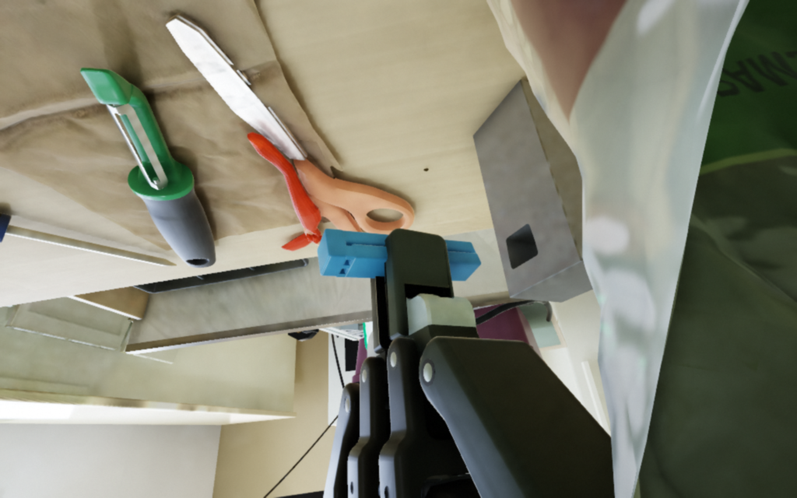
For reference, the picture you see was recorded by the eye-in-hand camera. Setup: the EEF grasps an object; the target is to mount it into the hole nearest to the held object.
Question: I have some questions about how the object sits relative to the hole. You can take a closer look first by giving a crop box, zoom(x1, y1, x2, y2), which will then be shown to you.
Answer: zoom(350, 90, 610, 350)
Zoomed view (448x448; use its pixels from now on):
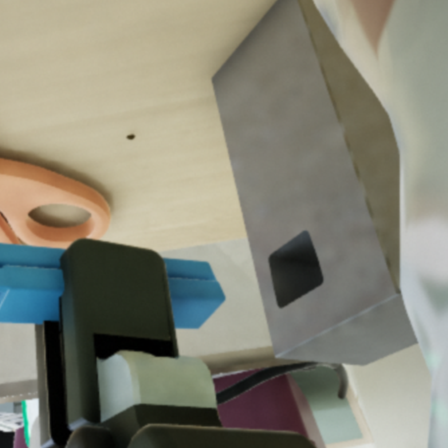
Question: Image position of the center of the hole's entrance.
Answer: (293, 269)
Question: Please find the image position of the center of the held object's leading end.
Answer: (207, 295)
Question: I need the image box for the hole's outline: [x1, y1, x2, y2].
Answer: [266, 227, 324, 310]
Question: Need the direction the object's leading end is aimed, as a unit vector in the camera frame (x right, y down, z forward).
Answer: [0.89, 0.06, 0.45]
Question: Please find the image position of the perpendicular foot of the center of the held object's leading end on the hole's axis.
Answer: (195, 253)
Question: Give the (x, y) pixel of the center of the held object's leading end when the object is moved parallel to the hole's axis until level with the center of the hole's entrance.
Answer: (308, 308)
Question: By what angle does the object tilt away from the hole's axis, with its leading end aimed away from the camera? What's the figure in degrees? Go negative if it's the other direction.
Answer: +3
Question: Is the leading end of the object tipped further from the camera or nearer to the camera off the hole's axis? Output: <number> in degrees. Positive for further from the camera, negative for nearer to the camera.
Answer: +3
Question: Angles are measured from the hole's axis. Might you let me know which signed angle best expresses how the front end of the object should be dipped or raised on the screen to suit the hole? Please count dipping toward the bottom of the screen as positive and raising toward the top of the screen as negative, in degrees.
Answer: +4°
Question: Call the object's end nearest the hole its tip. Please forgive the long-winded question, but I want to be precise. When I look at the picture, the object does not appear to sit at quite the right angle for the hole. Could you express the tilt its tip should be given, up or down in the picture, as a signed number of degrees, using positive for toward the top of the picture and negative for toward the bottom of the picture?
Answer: -4°
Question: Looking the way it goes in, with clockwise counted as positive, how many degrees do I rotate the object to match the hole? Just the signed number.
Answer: +12
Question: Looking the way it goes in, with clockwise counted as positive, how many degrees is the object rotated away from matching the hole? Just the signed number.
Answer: -12
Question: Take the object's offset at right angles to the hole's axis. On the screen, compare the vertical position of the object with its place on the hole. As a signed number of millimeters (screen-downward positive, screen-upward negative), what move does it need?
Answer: -9.5 mm
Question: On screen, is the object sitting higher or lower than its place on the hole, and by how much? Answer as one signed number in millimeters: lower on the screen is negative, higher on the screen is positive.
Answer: -9.5 mm
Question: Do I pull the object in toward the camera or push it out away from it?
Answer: Push it out away from the camera, 7.5 mm.
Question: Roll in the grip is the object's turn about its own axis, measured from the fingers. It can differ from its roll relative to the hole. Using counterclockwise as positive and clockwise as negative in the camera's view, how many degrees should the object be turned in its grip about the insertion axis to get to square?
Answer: -11°
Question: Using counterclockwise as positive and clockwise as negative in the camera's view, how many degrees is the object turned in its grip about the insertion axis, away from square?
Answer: +11°
